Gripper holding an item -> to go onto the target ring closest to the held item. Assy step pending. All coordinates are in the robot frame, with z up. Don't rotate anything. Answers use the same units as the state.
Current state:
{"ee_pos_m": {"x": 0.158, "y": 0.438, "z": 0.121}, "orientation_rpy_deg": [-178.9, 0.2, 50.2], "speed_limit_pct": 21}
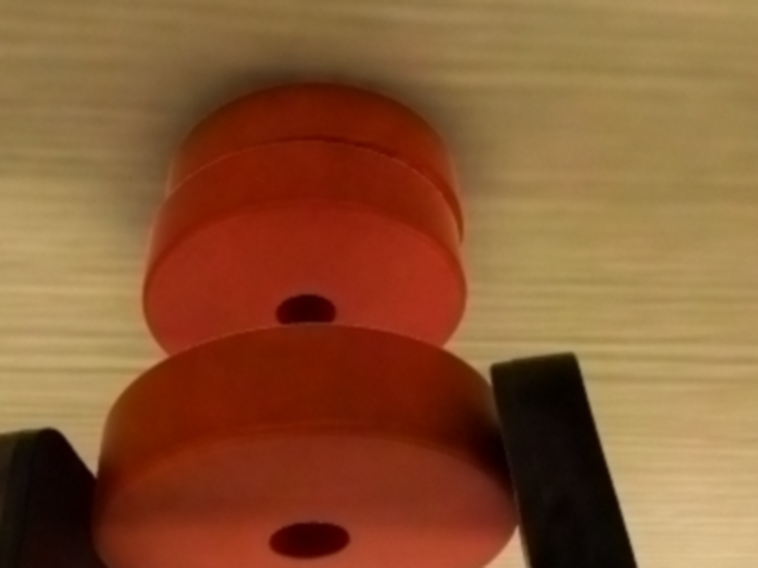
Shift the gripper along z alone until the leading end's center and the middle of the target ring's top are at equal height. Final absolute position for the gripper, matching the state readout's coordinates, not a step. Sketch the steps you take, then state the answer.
Now at {"x": 0.158, "y": 0.438, "z": 0.121}
Move by {"x": 0.000, "y": 0.000, "z": -0.021}
x: 0.158 + 0.000 = 0.158
y: 0.438 + 0.000 = 0.438
z: 0.121 - 0.021 = 0.100
Answer: {"x": 0.158, "y": 0.438, "z": 0.100}
